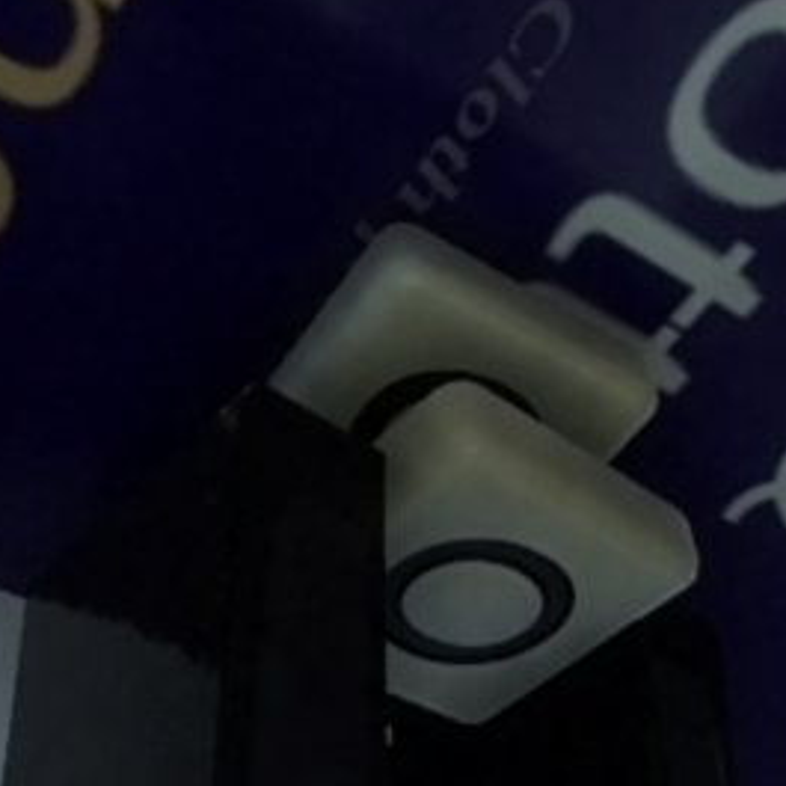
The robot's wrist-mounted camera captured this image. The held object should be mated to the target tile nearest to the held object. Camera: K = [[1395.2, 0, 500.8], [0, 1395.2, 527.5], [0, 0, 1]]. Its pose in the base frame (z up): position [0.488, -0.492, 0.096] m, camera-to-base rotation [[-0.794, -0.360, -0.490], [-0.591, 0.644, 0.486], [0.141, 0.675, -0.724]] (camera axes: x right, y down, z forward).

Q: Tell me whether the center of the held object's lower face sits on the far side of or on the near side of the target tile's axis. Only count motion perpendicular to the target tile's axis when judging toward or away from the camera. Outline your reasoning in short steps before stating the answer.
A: Leading end at (463, 543), target tile at (445, 450)
Gap along the axis ≈ 5.2 mm
Pushed straight on, it lands at (452, 483)
Its miss has a component of 34.3 px to the far side
Scale that way ≈ 12.92 px/mm
Offset = 34.3 / 12.92 = 2.7 mm
=> Far side

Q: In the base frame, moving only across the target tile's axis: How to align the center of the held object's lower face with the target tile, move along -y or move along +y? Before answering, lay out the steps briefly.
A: Move right ≈ -0.1 mm, along [-0.73, -0.68, 0.00]
Move to the far side ≈ -2.7 mm, along [-0.68, 0.73, 0.00]
y: -0.1 × -0.68 + -2.7 × 0.73 = -1.9 mm
=> -y

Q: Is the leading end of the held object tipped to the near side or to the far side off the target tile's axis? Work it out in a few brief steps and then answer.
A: Leading end at (463, 543)
10 mm back along its center line: (485, 689)
If it were straight, that would be at (486, 676)
The difference has a component of 14.0 px to the far side
At about 12.56 px/mm, that's 14.0 / 12.56 = 1.1 mm
Its tail end leans asin(1.1 / 10) = 6° that way, so its leading end points to the near side
=> Near side

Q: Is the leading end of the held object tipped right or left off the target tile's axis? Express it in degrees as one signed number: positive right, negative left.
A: 1

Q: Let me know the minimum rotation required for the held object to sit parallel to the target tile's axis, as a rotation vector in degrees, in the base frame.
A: [5, 4, 0]

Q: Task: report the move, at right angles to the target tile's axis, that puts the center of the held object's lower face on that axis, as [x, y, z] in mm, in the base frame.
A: [1.9, -1.9, 0.0]

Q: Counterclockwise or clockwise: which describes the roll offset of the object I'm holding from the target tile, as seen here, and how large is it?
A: Clockwise, 7°.
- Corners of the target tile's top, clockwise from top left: (399, 249), (676, 402), (481, 608), (213, 497)
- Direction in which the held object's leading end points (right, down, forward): [-0.13, -0.75, 0.64]
